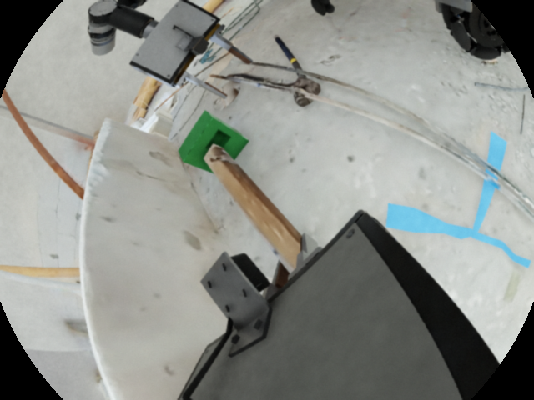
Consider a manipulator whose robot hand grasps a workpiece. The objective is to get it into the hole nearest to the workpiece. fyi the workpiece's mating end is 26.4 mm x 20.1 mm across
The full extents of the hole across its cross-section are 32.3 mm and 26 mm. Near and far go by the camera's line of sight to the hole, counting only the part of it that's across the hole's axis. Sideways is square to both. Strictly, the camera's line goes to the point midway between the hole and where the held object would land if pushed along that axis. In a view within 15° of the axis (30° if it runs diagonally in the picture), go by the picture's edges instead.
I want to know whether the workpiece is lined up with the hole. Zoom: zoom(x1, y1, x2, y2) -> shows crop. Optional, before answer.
zoom(170, 100, 270, 200)
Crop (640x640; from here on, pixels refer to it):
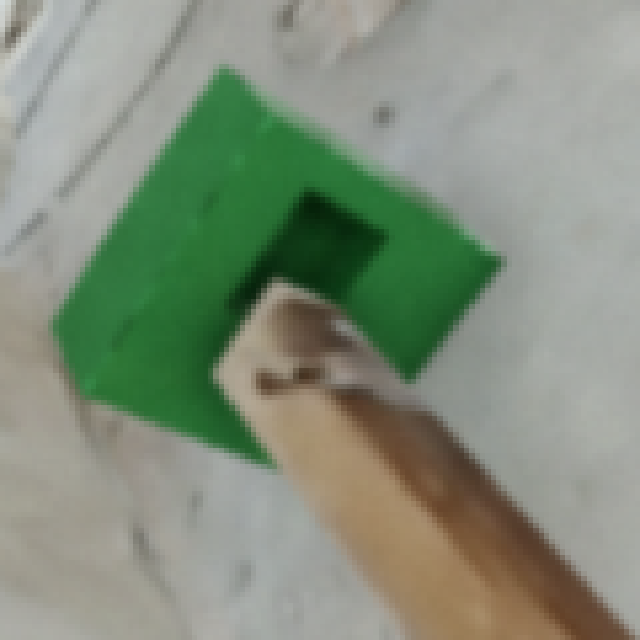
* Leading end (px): [274, 338]
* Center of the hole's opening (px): [307, 270]
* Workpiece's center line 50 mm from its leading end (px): [371, 469]
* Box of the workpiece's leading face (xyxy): [210, 277, 338, 396]
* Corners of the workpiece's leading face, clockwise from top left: [274, 277], [338, 307], [275, 396], [210, 371]
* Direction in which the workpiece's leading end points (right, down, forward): [-0.56, -0.67, 0.49]
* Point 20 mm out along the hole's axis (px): [342, 311]
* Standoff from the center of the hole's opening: 3 mm
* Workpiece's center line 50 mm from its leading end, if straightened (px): [364, 461]
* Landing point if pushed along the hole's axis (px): [270, 332]

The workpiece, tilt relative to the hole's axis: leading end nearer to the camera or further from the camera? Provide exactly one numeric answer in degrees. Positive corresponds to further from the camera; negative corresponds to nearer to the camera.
-3

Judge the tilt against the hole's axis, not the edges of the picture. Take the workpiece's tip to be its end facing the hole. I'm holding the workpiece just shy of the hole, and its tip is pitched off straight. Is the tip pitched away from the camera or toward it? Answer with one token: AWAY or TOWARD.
TOWARD

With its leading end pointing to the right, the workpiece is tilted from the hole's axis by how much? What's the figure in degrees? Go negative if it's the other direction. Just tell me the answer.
0

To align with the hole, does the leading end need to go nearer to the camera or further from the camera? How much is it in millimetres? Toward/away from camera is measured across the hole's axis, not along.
Nearer, 7 mm

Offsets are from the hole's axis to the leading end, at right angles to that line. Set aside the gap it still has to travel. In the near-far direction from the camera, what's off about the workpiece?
It's too far from the camera.
